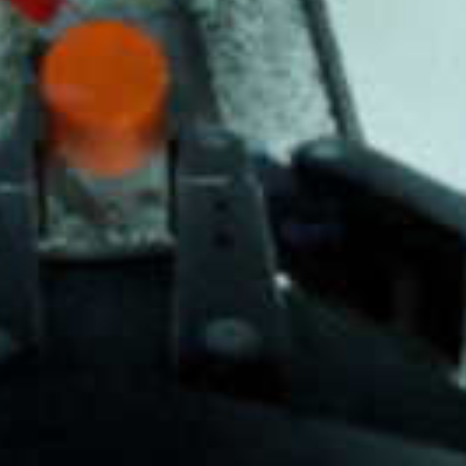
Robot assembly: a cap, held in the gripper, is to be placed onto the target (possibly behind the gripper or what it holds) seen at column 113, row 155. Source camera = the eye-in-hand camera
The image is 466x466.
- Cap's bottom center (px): [106, 123]
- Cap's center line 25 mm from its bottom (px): [104, 70]
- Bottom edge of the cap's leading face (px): [105, 176]
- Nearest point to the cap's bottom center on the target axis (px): [114, 153]

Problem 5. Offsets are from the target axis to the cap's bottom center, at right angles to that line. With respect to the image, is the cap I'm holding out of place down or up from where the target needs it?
up

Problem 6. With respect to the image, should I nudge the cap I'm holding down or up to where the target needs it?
down

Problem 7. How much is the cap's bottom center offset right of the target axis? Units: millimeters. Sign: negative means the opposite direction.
-2

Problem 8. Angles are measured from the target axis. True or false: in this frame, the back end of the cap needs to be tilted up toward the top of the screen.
False
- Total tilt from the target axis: 21.9°
